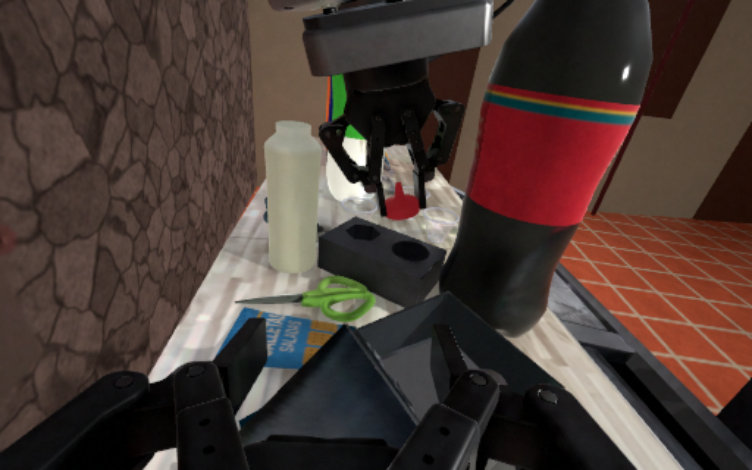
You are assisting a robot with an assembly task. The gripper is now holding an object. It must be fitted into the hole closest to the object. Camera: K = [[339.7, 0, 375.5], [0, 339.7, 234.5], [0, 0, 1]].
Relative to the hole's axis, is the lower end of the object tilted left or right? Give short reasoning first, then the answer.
Lower end at [401, 211]
30 mm back along its center line: [398, 186]
If it were straight, that would be at [405, 185]
The difference has a component of 7.2 px left
At about 0.95 px/mm, that's 7.2 / 0.95 = 7.6 mm
Its top leans asin(7.6 / 30) = 15° that way, so its lower end points right
Answer: Right
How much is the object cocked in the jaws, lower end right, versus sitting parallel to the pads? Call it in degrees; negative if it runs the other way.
0
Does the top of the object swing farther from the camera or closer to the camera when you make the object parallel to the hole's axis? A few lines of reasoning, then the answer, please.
If it were straight, the object would be seen about 67° from end-on
It's seen about 63° from end-on
Its top leans 67 - 63 = 4° closer to the camera, so its lower end points farther from the camera
Answer: Farther
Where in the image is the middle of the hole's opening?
[410, 250]
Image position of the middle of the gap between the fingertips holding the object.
[401, 209]
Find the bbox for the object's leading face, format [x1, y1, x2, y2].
[383, 203, 419, 220]
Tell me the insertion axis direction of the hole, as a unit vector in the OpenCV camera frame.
[-0.12, 0.88, 0.47]
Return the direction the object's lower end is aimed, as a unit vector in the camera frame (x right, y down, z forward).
[0.15, 0.85, 0.50]
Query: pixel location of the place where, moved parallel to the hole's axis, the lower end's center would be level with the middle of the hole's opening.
[395, 244]
